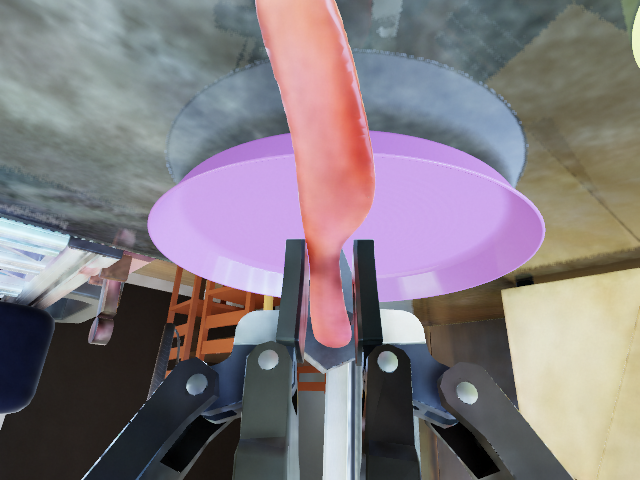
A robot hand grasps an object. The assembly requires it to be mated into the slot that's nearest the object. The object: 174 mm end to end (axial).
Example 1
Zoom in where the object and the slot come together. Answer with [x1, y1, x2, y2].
[260, 260, 420, 420]
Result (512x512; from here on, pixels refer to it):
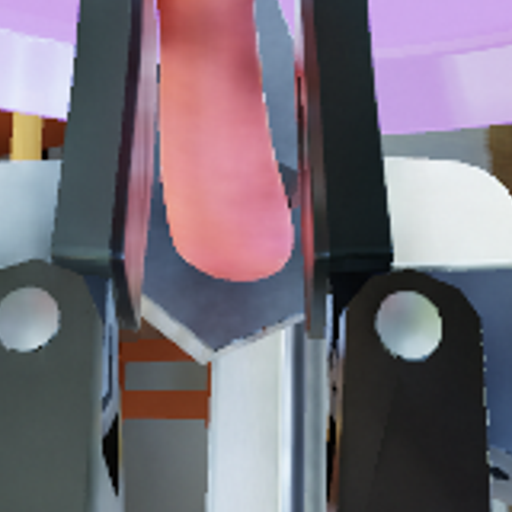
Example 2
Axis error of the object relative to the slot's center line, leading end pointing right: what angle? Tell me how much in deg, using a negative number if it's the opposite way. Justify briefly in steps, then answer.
Leading end at [233, 275]
50 mm back along its center line: [228, 131]
If it were straight, that would be at [263, 223]
The difference has a component of 32.7 px left
At about 7.66 px/mm, that's 32.7 / 7.66 = 4.3 mm
Its tail end leans asin(4.3 / 50) = 5° that way, so its leading end points right
Answer: 5
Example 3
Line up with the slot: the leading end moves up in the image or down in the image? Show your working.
Leading end at [233, 275], slot at [231, 181]
Gap along the axis ≈ 0.7 mm
Pushed straight in, it lands at [233, 275]
Its miss has a component of 94.2 px down in the image
Scale that way ≈ 6.03 px/mm
Offset = 94.2 / 6.03 = 15.6 mm
Answer: Up
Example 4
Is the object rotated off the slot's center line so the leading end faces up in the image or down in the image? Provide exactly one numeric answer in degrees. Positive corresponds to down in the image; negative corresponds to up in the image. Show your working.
Leading end at [233, 275]
50 mm back along its center line: [228, 131]
If it were straight, that would be at [263, 223]
The difference has a component of 95.0 px up in the image
At about 7.66 px/mm, that's 95.0 / 7.66 = 12.4 mm
Its tail end leans asin(12.4 / 50) = 14° that way, so its leading end points down in the image
Answer: 14
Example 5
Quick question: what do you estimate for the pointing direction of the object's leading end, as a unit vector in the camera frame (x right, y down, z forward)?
[0.04, 0.60, 0.80]
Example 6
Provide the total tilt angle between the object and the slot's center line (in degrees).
15 degrees
